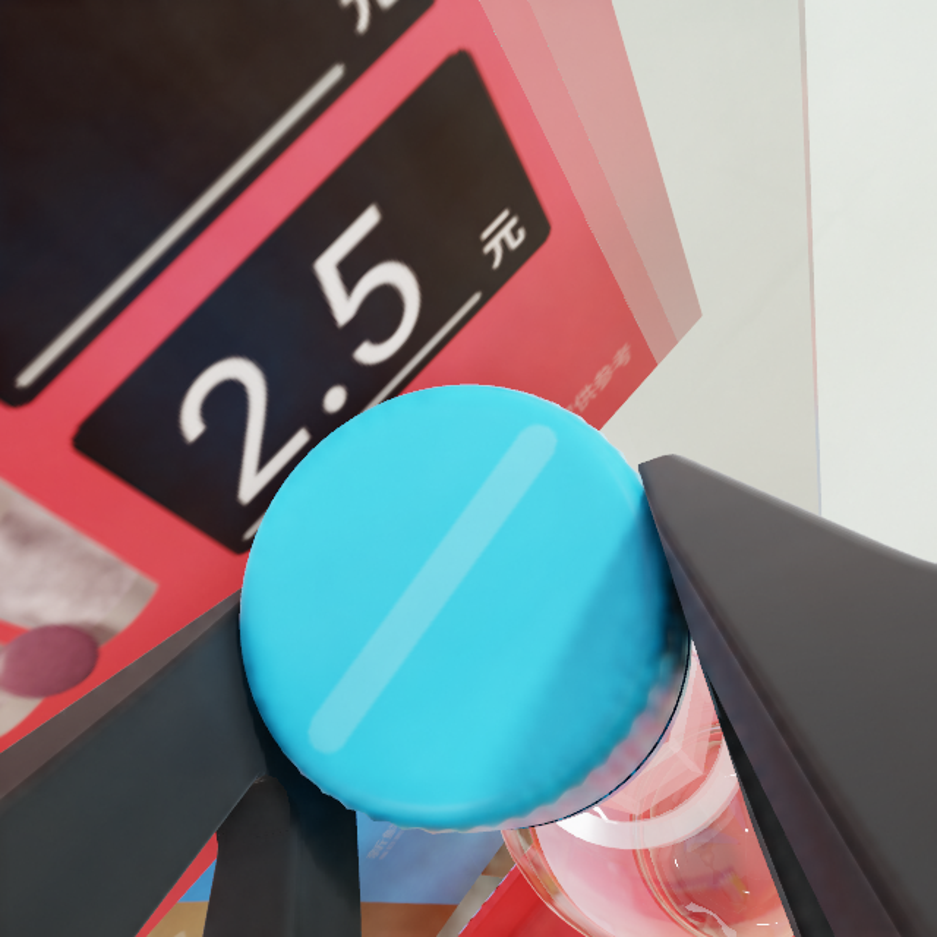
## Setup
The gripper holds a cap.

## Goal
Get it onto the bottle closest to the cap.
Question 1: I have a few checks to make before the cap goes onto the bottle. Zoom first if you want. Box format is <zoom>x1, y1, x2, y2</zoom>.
<zoom>110, 310, 660, 860</zoom>
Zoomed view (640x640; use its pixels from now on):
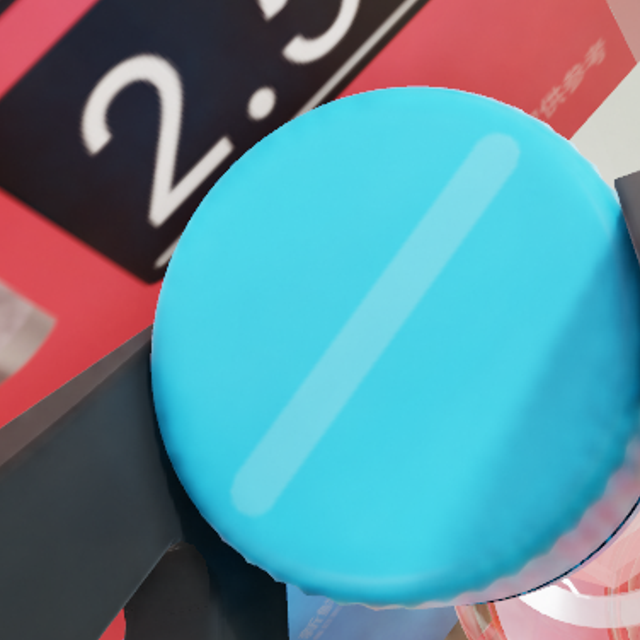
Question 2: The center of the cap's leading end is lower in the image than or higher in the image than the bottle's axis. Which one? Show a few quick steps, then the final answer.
Leading end at (464, 380), bottle at (556, 434)
Gap along the axis ≈ 29.1 mm
Pushed straight on, it lands at (560, 466)
Its miss has a component of 31.8 px down in the image
Scale that way ≈ 10.52 px/mm
Offset = 31.8 / 10.52 = 3.0 mm
Final answer: Lower
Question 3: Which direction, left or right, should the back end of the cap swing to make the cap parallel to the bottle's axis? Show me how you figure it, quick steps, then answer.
Leading end at (464, 380)
20 mm back along its center line: (380, 320)
If it were straight, that would be at (352, 279)
The difference has a component of 28.2 px right
At about 16.92 px/mm, that's 28.2 / 16.92 = 1.7 mm
Its back end leans asin(1.7 / 20) = 5° that way, so its leading end points left
Final answer: Left
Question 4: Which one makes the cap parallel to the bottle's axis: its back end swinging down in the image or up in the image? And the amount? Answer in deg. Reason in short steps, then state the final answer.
Leading end at (464, 380)
20 mm back along its center line: (380, 320)
If it were straight, that would be at (352, 279)
The difference has a component of 43.3 px down in the image
At about 17.09 px/mm, that's 43.3 / 17.09 = 2.5 mm
Its back end leans asin(2.5 / 20) = 7° that way, so its leading end points up in the image
Final answer: Up, 7°
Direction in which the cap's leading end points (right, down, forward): [0.27, 0.33, 0.90]
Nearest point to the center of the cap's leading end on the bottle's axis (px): (462, 340)
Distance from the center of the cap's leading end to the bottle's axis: 3.0 mm
